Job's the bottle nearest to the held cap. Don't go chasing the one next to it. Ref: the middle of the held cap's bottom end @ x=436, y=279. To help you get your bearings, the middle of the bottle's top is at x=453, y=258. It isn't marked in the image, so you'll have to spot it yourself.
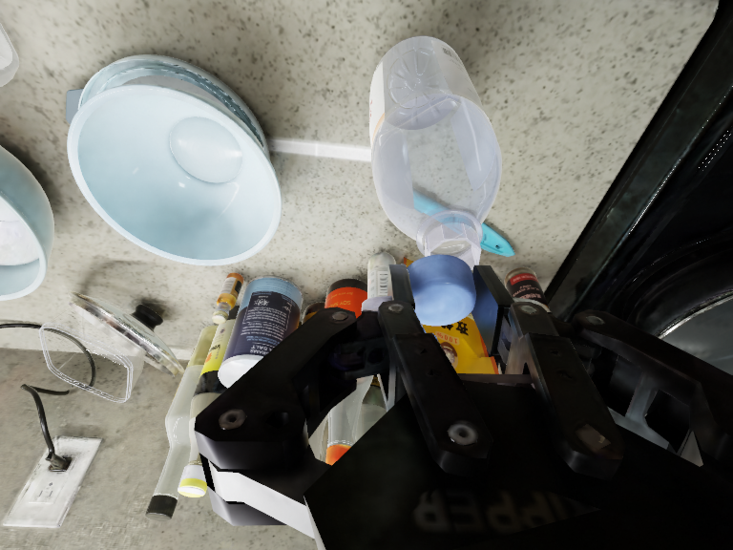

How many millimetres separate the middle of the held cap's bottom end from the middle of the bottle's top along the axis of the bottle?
14 mm
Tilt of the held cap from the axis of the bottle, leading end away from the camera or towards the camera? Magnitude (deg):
towards, 2°
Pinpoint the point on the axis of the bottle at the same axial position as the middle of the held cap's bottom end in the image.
x=457, y=278
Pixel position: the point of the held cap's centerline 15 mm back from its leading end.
x=440, y=305
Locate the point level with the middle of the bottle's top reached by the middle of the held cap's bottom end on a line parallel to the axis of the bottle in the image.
x=433, y=259
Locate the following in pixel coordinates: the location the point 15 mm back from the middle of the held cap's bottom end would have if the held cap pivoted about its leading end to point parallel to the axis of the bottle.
x=440, y=304
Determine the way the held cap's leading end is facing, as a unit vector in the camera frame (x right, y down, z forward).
[0.01, -0.72, 0.70]
